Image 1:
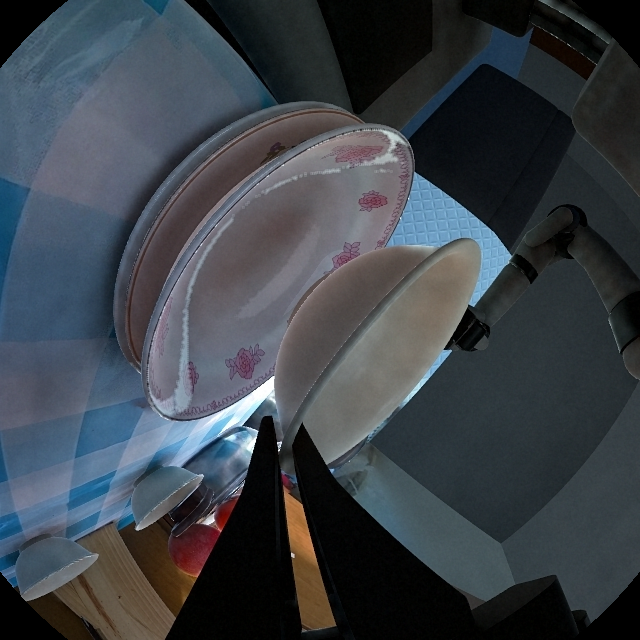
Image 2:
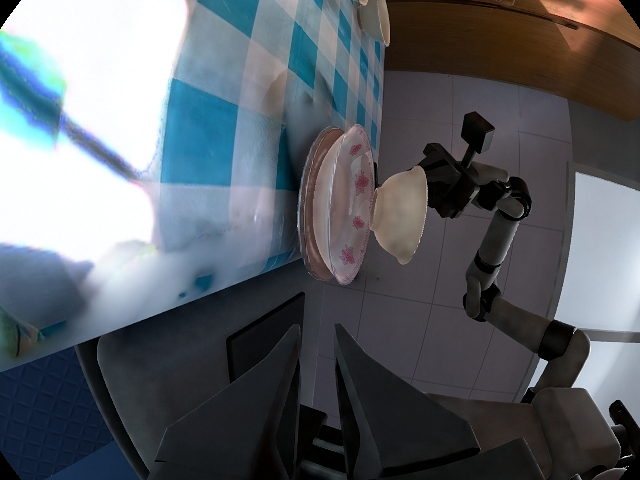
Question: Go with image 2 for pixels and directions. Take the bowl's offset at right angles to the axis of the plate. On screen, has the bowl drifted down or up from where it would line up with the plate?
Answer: Down

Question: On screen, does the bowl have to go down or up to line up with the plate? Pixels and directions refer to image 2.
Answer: Up

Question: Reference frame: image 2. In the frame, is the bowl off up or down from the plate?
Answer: down

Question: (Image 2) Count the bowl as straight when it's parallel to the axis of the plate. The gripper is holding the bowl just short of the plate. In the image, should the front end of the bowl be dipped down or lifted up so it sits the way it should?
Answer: down

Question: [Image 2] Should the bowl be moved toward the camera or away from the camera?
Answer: toward the camera

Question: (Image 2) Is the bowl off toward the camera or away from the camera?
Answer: away from the camera

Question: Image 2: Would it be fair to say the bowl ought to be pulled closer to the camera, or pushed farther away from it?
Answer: pulled

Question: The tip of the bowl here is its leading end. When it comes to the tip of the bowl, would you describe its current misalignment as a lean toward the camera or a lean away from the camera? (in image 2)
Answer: Toward

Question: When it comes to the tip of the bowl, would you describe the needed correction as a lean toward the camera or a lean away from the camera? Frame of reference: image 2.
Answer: Away

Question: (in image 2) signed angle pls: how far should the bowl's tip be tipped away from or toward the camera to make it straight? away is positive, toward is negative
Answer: +19°
